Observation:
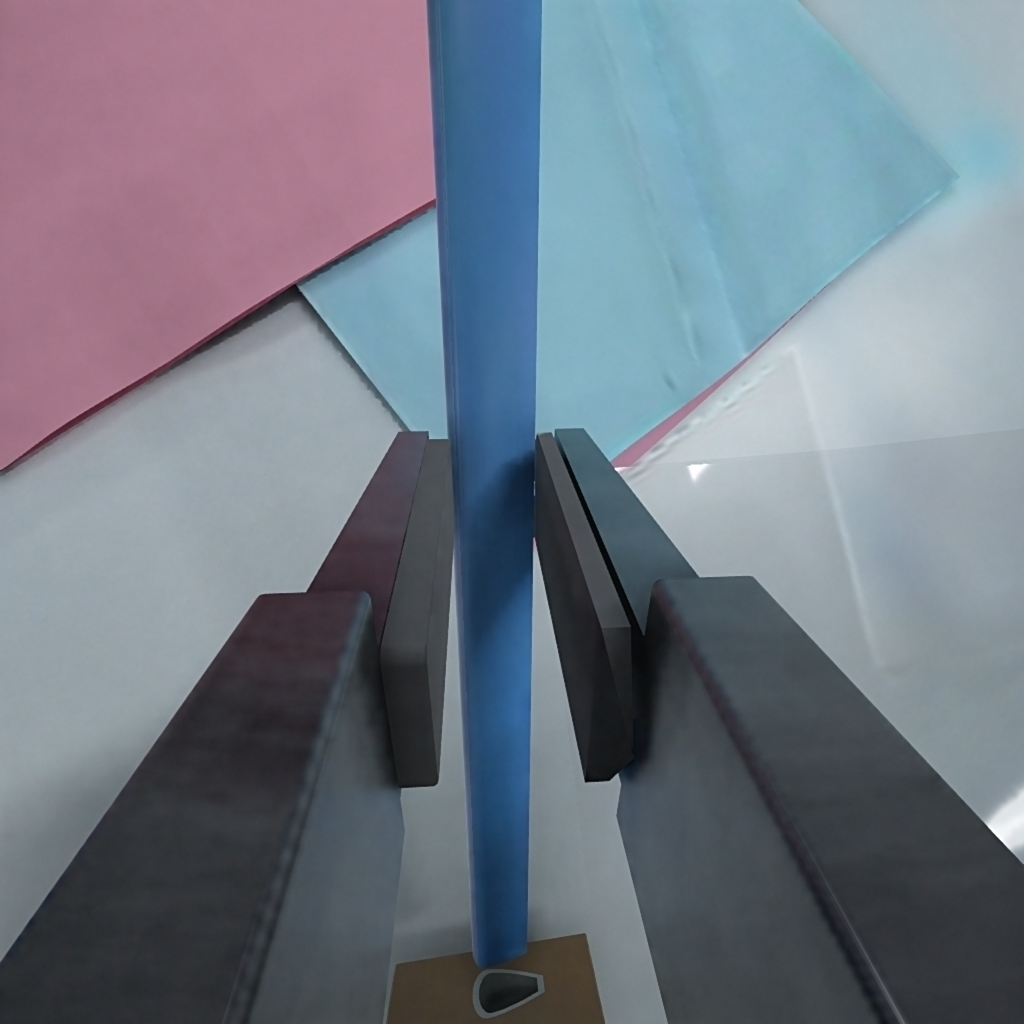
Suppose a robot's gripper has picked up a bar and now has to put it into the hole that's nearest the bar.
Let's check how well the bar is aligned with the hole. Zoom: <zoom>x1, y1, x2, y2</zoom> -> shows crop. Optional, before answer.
<zoom>390, 724, 690, 1024</zoom>
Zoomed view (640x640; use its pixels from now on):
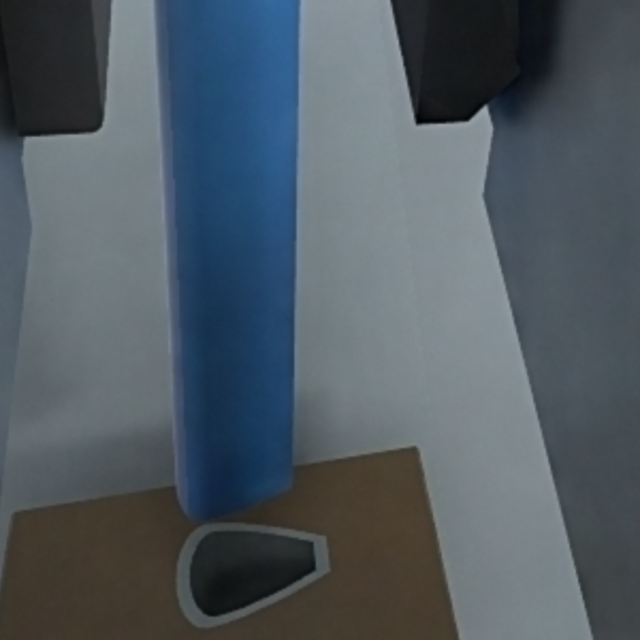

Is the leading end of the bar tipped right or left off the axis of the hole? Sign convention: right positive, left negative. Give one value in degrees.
-4

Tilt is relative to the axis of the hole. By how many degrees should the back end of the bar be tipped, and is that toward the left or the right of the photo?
4°, toward the left.

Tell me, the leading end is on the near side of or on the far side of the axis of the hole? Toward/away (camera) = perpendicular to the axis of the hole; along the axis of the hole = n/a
Near side

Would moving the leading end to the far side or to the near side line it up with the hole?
Far side

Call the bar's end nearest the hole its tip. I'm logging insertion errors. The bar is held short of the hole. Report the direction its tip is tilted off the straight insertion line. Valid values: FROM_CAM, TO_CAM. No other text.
FROM_CAM

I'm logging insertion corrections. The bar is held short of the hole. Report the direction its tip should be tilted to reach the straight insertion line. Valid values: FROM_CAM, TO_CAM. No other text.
TO_CAM
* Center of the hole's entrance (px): (252,566)
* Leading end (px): (233,478)
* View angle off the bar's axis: 28 degrees
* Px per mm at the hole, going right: 8.5
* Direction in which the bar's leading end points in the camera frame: [0.00, 0.93, 0.38]
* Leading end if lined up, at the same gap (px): (234,441)
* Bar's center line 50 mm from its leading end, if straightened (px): (175,78)
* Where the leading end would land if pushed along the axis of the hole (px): (252,607)
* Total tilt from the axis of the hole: 15 degrees
